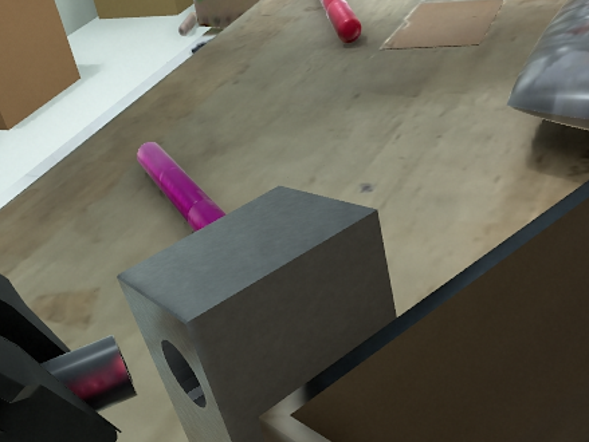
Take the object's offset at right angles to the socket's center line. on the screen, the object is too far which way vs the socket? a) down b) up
b
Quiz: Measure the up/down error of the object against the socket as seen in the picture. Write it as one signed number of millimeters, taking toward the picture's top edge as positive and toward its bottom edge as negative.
+8.6 mm
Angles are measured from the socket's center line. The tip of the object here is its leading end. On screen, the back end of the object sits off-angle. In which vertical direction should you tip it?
Down
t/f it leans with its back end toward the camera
false
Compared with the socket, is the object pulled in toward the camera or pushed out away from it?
Pushed out
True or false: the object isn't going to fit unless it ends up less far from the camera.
True
